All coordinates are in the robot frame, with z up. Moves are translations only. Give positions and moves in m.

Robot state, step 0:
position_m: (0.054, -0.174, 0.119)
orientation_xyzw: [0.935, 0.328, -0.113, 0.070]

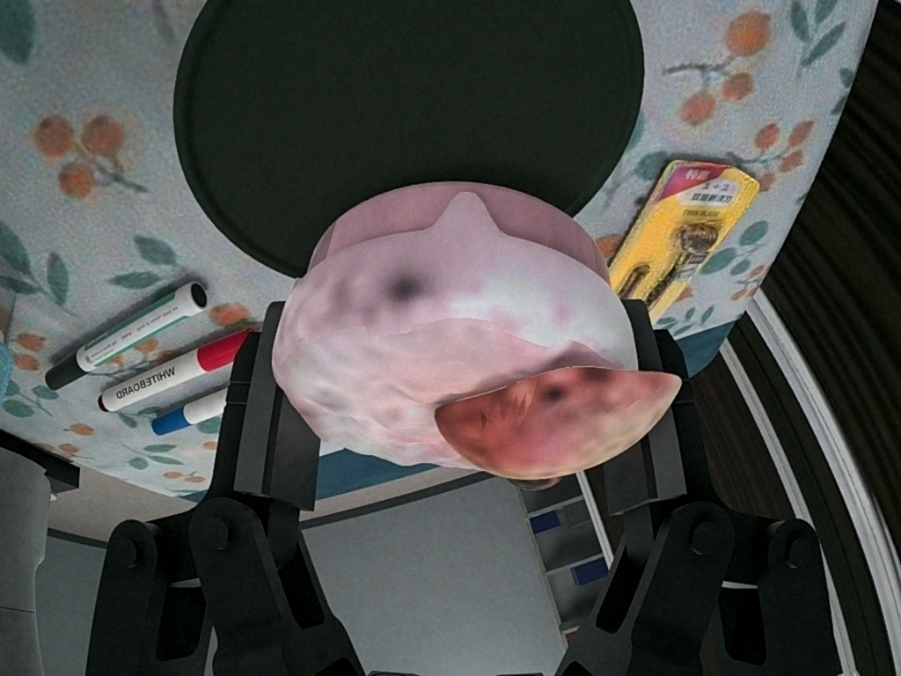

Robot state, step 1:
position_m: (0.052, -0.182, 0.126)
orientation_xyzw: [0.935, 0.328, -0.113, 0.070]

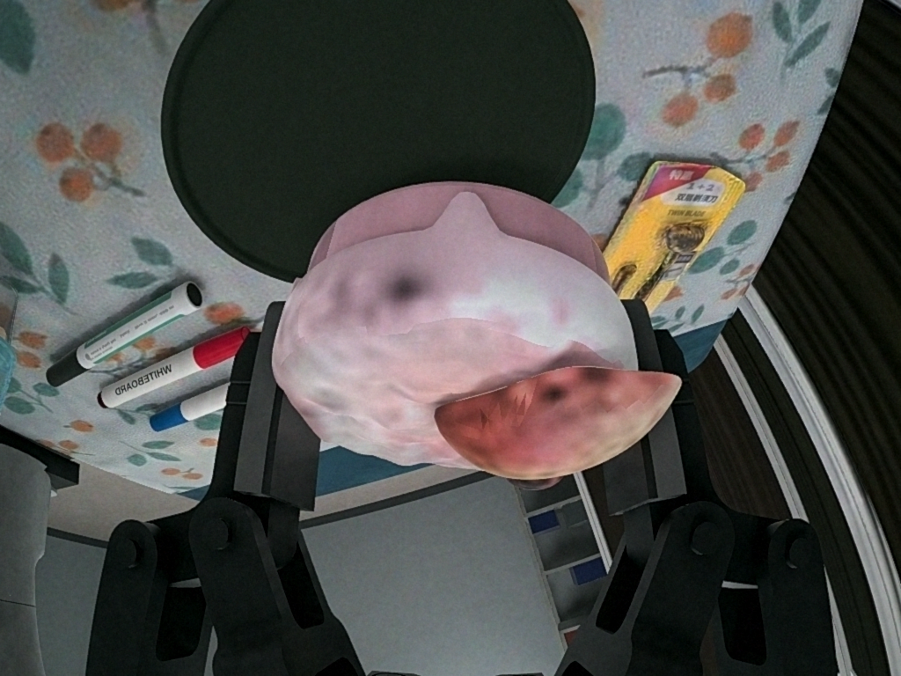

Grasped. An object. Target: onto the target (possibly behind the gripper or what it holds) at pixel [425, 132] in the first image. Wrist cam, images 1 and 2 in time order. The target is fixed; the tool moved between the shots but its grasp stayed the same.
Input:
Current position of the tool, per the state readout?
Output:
(0.052, -0.182, 0.126)
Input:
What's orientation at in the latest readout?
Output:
[0.935, 0.328, -0.113, 0.070]
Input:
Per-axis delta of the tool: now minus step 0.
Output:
(-0.002, -0.008, 0.007)
